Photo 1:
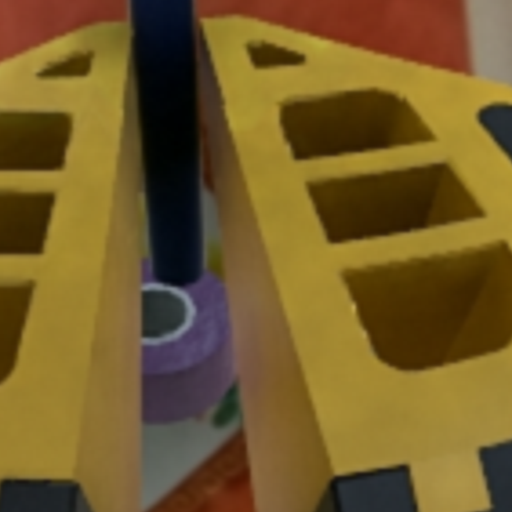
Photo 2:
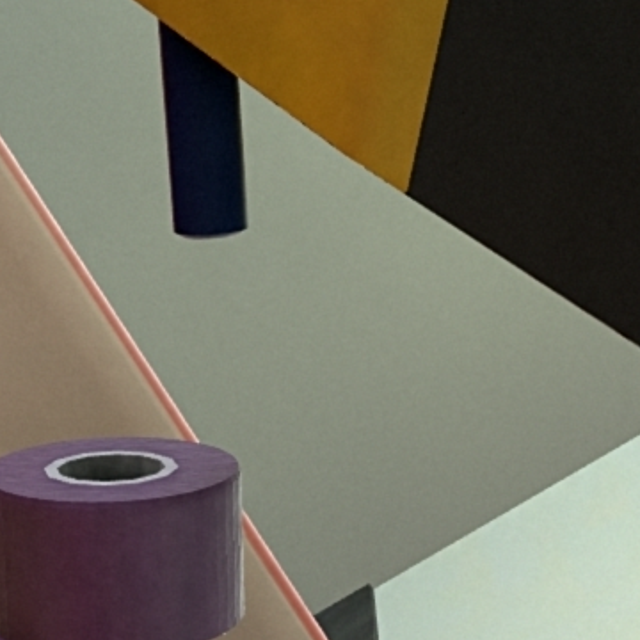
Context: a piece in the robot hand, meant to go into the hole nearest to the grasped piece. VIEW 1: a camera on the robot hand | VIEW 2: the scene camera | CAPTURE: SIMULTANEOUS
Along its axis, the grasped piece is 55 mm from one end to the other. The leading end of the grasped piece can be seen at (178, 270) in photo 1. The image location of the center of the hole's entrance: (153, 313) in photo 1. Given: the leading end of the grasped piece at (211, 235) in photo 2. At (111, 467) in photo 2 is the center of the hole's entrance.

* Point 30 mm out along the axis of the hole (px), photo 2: (99, 143)
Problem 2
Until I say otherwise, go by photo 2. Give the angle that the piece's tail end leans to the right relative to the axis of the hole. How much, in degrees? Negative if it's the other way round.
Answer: -2.6
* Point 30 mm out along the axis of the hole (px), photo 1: (134, 174)
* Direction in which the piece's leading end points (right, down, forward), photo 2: [0.07, 0.98, 0.20]
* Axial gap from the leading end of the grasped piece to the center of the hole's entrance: 21 mm
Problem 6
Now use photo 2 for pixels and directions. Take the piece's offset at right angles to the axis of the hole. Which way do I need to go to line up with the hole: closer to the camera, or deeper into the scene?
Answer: Closer to the camera.
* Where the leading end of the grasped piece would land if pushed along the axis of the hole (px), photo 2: (217, 454)
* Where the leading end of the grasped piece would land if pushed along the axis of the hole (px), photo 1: (187, 360)
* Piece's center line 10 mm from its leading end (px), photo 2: (203, 127)
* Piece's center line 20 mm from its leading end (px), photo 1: (171, 153)
